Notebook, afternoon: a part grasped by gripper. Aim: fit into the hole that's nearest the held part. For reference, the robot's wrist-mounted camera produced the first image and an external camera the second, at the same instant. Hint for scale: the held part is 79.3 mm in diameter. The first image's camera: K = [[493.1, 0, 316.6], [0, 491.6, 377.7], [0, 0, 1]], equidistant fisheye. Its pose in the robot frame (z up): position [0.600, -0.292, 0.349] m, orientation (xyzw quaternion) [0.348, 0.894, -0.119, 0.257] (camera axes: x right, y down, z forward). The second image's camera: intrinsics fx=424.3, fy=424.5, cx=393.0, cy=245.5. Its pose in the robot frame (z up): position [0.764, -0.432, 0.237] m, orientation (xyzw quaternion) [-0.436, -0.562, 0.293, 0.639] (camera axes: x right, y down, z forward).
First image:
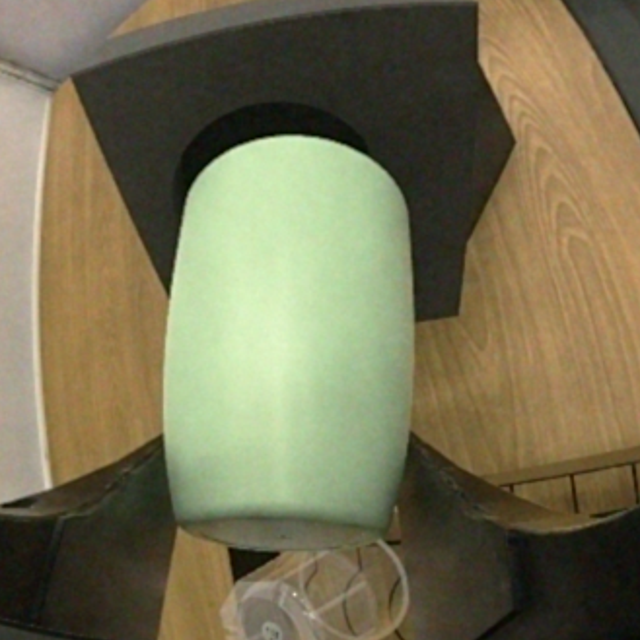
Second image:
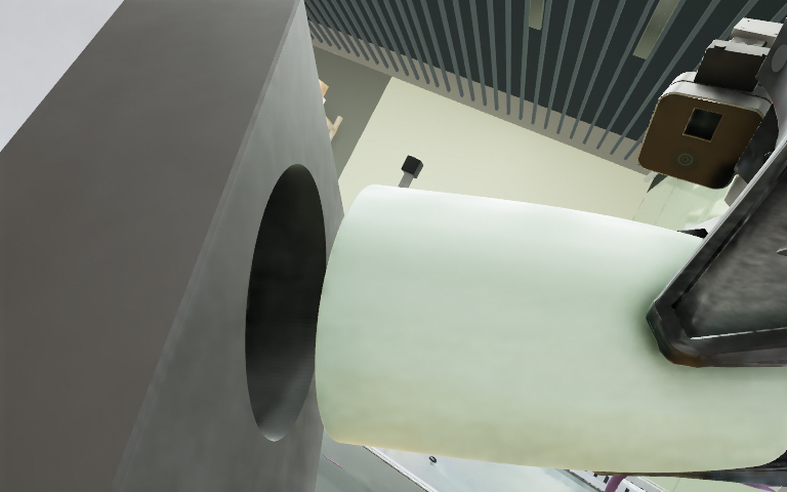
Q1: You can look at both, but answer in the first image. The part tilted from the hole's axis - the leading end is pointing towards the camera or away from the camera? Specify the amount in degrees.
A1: Towards, 8°
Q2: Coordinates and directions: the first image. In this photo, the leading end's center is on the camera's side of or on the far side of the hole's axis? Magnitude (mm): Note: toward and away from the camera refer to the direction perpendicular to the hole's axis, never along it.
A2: Camera's side, 0.6 mm
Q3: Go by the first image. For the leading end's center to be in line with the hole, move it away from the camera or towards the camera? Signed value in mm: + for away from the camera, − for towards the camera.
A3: 0.6
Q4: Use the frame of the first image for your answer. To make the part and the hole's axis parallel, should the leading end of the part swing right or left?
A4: Left
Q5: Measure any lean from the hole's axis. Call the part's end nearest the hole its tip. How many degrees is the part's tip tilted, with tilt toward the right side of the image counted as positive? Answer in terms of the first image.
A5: 7°
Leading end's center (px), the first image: (295, 228)
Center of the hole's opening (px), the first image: (277, 200)
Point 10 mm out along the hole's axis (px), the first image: (278, 214)
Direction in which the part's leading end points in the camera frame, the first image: [0.01, -0.88, 0.48]
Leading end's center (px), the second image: (365, 308)
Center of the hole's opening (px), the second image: (297, 296)
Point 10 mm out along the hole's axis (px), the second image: (329, 298)
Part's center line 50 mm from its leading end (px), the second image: (528, 328)
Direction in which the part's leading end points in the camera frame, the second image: [-0.97, -0.08, 0.23]
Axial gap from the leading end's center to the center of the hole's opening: 20.8 mm
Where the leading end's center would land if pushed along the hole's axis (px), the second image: (301, 304)
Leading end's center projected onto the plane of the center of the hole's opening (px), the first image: (291, 197)
